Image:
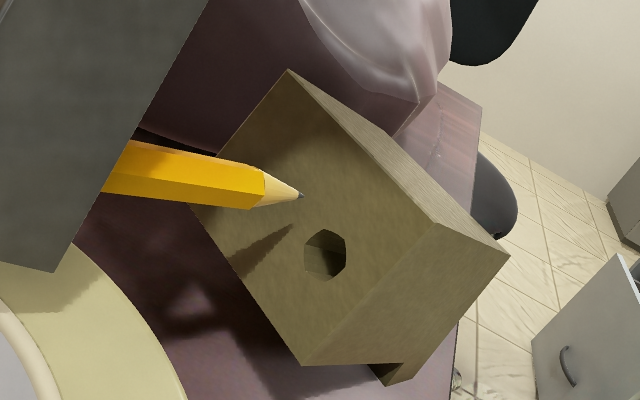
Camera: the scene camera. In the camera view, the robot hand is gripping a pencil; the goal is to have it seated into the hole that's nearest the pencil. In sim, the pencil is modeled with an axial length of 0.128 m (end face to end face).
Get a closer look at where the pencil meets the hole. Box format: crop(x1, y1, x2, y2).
crop(170, 60, 390, 280)
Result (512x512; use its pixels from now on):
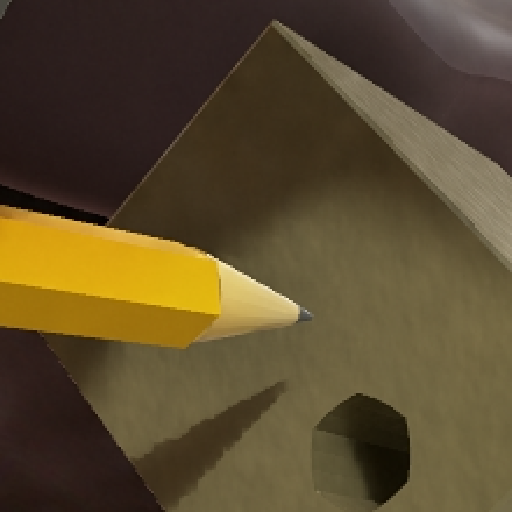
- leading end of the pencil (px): [309, 316]
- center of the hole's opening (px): [359, 454]
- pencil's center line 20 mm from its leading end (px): [156, 291]
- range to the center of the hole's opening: 13.2 cm
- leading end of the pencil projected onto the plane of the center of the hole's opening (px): [357, 334]
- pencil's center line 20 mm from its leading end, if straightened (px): [162, 262]

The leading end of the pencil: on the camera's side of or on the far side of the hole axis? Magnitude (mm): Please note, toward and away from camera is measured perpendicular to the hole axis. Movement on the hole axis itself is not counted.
3.8 mm to the far side

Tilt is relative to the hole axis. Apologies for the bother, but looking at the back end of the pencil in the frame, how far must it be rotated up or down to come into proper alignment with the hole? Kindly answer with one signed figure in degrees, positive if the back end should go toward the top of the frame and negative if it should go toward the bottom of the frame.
+6.1°

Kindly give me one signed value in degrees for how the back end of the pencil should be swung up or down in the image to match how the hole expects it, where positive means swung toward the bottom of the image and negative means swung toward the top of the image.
-6.1°

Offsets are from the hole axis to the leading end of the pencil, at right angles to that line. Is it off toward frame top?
Yes
